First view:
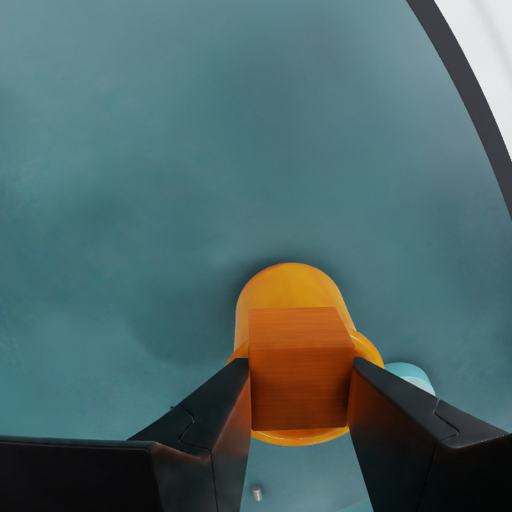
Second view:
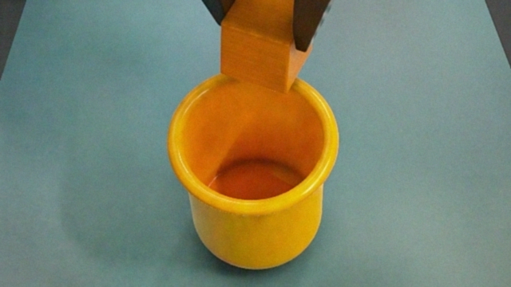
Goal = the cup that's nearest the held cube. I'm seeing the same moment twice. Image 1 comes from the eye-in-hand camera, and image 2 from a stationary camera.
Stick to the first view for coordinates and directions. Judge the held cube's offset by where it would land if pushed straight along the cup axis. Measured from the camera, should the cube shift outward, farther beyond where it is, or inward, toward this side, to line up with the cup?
Outward
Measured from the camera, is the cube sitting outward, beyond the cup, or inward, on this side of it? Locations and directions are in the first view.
Inward
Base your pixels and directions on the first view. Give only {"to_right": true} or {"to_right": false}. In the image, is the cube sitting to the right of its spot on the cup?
{"to_right": false}
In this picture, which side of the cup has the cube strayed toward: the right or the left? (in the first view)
It has strayed toward the left.
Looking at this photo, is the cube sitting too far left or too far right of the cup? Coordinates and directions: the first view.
It's sitting too far left.
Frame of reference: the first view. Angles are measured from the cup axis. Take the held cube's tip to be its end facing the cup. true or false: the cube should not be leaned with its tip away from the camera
true
